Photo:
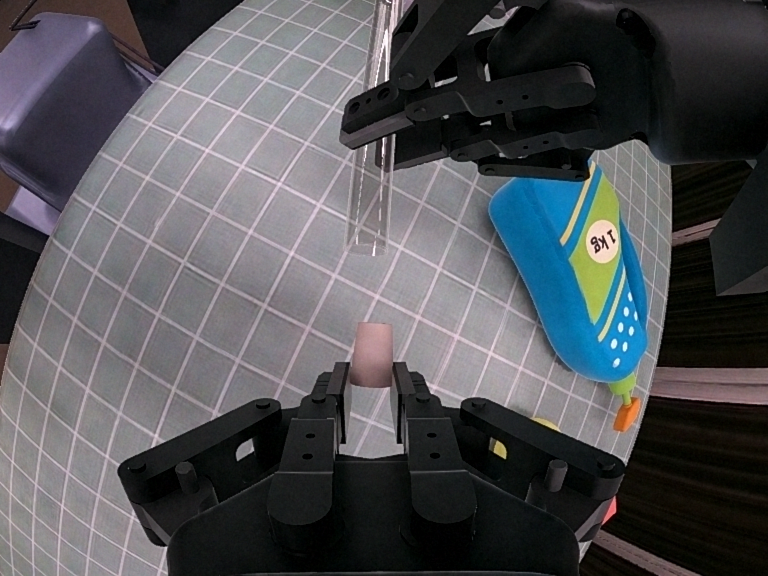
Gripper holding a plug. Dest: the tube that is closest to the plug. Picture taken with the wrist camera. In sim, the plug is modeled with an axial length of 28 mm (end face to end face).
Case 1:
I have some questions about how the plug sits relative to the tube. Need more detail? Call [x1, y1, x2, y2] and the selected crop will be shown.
[310, 200, 510, 400]
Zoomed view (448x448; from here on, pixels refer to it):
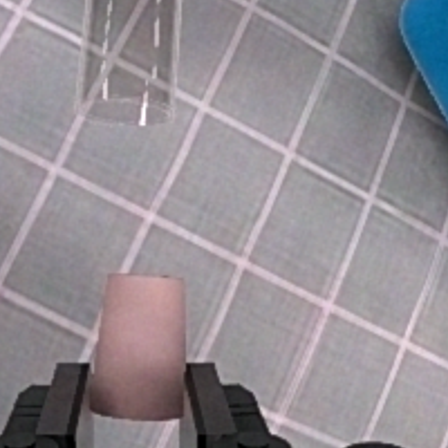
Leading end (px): (146, 275)
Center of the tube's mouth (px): (124, 115)
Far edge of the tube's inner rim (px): (124, 126)
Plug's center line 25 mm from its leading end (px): (138, 400)
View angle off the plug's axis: 89°
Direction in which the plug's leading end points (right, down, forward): [0.06, -0.99, 0.12]
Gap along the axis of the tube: 29.2 mm
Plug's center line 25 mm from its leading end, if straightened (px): (138, 401)
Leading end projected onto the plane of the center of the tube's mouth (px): (155, 132)
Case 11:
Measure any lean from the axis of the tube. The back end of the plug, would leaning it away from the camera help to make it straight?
No
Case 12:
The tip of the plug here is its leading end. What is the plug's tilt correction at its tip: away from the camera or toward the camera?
The tip needs 2° away from the camera.
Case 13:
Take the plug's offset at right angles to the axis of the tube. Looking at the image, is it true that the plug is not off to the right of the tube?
No
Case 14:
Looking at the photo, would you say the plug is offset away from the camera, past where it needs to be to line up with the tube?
Yes
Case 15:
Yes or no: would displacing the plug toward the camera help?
Yes
